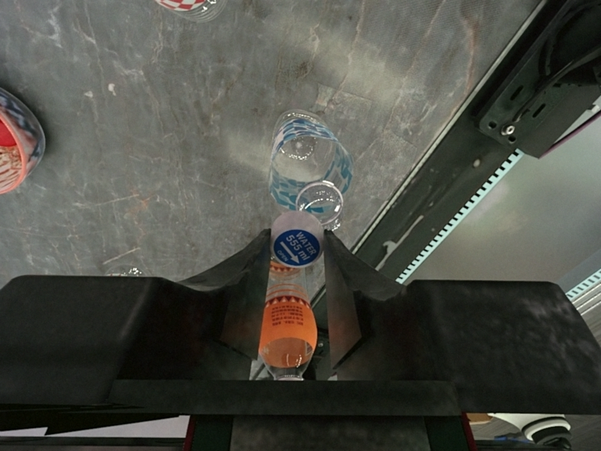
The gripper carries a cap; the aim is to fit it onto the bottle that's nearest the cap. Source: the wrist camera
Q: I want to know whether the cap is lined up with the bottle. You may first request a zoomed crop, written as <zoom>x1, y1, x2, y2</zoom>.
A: <zoom>210, 150, 350, 290</zoom>
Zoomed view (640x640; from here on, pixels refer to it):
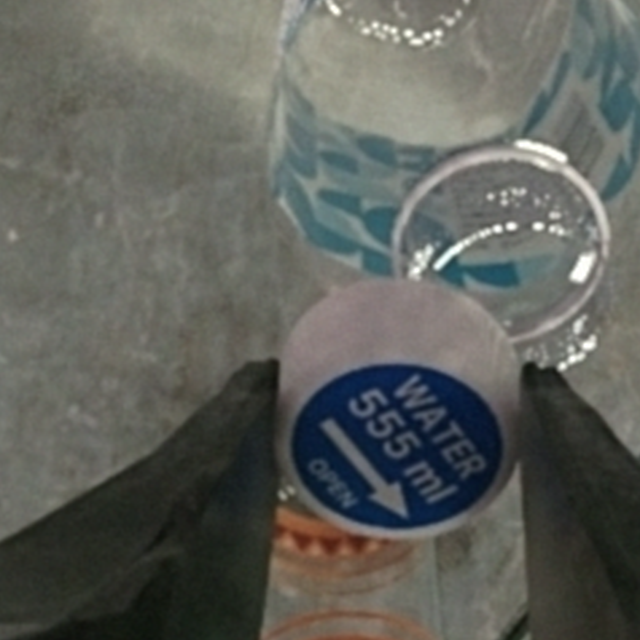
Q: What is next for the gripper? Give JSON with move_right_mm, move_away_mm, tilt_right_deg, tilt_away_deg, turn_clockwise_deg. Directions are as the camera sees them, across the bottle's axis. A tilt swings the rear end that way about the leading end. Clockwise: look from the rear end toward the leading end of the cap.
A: {"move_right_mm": 16.6, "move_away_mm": -6.1, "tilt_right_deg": 5, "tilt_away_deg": 1, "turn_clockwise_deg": 0}
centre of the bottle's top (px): [517, 304]
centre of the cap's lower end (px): [399, 379]
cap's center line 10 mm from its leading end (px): [397, 426]
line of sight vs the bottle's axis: 32 deg
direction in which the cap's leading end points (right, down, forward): [0.01, -0.54, 0.84]
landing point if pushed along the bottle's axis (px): [398, 369]
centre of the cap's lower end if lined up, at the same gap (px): [520, 313]
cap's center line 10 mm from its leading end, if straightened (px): [404, 425]
